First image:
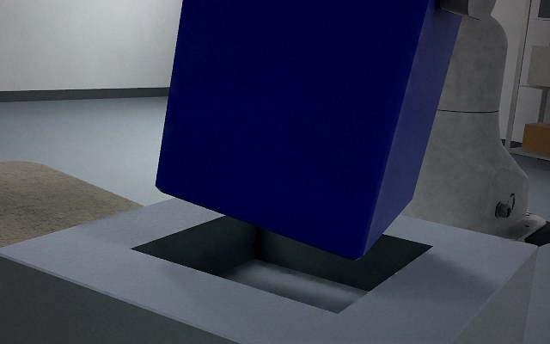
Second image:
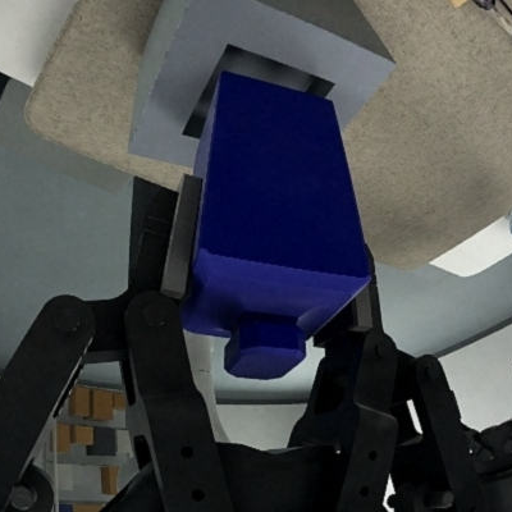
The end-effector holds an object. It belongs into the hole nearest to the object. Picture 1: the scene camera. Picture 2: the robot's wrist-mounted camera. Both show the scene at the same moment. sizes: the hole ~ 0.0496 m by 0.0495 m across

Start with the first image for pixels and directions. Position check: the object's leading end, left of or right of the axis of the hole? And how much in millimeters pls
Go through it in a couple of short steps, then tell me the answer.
Leading end at (292, 196), hole at (289, 247)
Gap along the axis ≈ 11.8 mm
Pushed straight in, it lands at (288, 247)
Its miss has a component of 0.8 px left
Scale that way ≈ 4.51 px/mm
Offset = 0.8 / 4.51 = 0.2 mm
Answer: 0.2 mm left
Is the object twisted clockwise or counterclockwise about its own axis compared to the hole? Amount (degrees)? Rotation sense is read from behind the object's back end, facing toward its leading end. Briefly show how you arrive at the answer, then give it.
Across its leading end, its midline runs from (204, 166) to (389, 228)
Matched to the hole, that would run from (212, 163) to (383, 233)
So it's rolled about 9° counterclockwise
Answer: 9° counterclockwise
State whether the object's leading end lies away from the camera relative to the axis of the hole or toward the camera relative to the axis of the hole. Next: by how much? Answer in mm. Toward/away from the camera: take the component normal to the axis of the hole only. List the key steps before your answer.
The first image: leading end at (292, 196), hole at (289, 247)
The second image: leading end at (261, 128), hole at (256, 108)
Let g be the gap along the axis, d the offset away from the first image's camera, and s the offset to the right in the first image
s ≈ -0.2 mm
In the first image it looks 11.3 mm out along the axis: 0.95 g + 0.32 d = 11.3
In the second image it looks 8.1 mm out along the axis: 0.66 g + 0.74 d - 0.08 s = 8.1
Solving: g = 11.7 mm, d = 0.5 mm
Answer: 0.5 mm away
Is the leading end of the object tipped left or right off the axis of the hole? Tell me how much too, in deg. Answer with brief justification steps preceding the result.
Leading end at (292, 196)
30 mm back along its center line: (321, 61)
If it were straight, that would be at (303, 57)
The difference has a component of 18.4 px right
At about 4.83 px/mm, that's 18.4 / 4.83 = 3.8 mm
Its back end leans asin(3.8 / 30) = 7° that way, so its leading end points left
Answer: 7° left
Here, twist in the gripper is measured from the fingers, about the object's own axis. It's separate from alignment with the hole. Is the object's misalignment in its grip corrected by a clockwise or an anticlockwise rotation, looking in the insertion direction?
Clockwise
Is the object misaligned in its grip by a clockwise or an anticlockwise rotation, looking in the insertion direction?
Anticlockwise
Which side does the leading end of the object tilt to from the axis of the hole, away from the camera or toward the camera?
away
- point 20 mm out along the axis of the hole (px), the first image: (296, 159)
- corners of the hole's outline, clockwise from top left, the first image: (128, 249), (257, 204), (434, 246), (338, 314)
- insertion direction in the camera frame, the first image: [-0.07, 0.97, 0.22]
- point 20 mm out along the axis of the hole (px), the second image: (263, 142)
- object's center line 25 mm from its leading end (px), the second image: (261, 172)
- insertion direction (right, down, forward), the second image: [-0.14, -0.74, 0.65]
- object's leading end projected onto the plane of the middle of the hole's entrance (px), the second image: (257, 109)
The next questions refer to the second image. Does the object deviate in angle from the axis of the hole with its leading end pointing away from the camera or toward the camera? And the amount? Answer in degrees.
6° away
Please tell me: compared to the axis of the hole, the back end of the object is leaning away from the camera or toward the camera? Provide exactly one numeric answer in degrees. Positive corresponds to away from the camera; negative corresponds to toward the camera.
-6
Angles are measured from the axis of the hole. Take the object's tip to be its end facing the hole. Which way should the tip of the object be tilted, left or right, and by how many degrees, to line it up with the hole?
Left, 7 degrees
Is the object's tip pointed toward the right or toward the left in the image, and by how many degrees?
Toward the right, 7°
